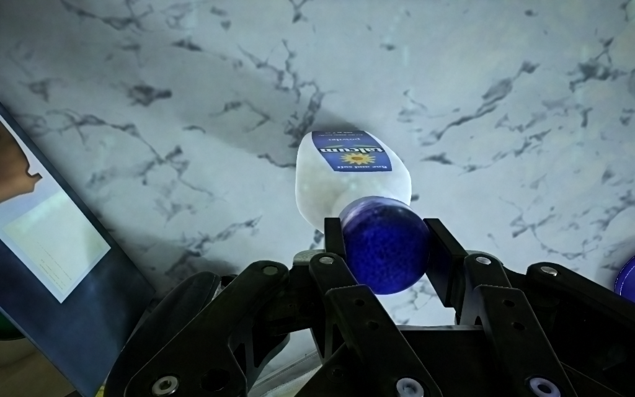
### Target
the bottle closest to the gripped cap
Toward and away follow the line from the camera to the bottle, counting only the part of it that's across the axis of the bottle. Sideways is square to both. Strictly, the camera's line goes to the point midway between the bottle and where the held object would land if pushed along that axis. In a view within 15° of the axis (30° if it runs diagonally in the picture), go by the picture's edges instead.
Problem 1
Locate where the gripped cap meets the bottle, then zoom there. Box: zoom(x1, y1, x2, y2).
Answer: zoom(280, 170, 450, 340)
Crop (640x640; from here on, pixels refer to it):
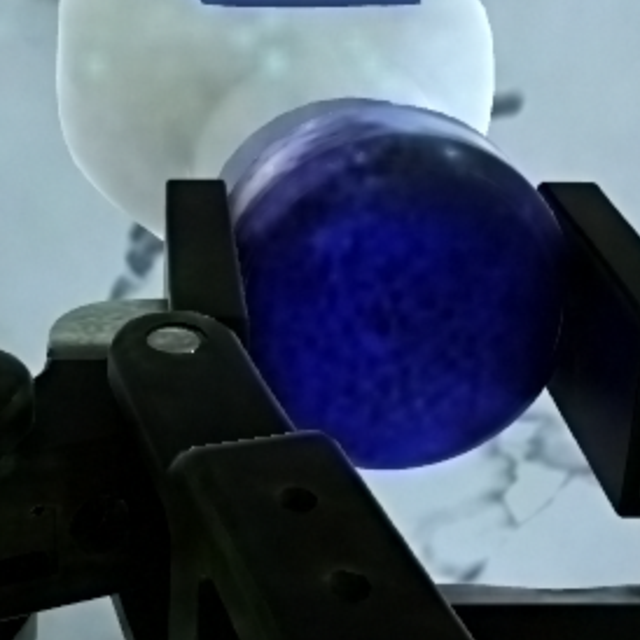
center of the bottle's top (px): (339, 225)
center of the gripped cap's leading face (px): (374, 262)
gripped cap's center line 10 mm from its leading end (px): (390, 295)
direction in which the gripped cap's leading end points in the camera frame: [-0.02, -0.26, 0.97]
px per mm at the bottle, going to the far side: 6.7
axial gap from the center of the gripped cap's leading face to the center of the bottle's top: 16.3 mm
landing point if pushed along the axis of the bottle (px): (346, 203)

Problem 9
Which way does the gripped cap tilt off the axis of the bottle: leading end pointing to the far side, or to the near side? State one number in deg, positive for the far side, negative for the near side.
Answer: 8

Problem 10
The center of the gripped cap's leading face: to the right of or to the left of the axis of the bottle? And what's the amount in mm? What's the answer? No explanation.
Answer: 1.9 mm right

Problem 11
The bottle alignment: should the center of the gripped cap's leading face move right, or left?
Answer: left

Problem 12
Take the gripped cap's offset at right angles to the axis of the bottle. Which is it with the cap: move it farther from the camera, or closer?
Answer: Move it farther from the camera, 2.6 mm.

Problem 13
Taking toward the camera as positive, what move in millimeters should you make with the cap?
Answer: -2.6 mm
